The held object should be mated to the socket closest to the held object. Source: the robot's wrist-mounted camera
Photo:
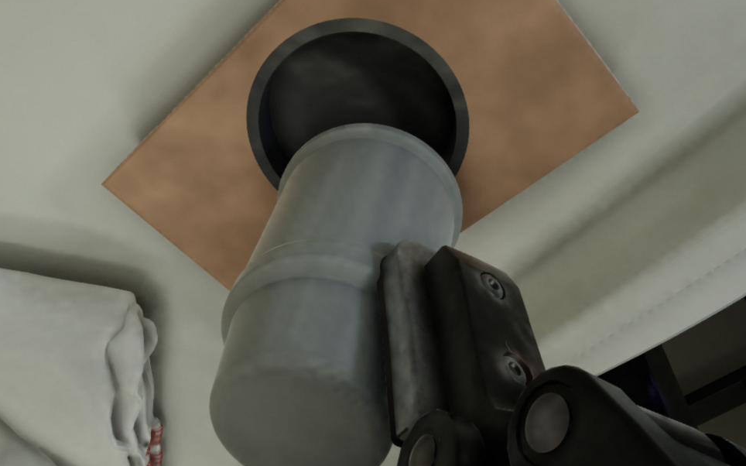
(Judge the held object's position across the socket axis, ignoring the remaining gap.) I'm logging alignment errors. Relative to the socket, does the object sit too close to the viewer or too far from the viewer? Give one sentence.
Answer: It sits too far from the viewer.
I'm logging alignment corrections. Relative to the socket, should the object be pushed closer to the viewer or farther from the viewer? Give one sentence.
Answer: It should be pushed closer to the viewer.
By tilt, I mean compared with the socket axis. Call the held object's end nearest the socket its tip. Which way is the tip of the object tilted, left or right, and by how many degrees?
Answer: Right, 4 degrees
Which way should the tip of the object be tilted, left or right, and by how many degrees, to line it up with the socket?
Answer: Left, 4 degrees
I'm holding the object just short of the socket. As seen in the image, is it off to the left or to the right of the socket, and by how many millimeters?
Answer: To the right, 7 mm
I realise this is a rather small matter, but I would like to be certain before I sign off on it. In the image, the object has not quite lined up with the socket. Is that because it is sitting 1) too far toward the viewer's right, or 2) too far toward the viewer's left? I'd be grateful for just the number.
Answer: 1
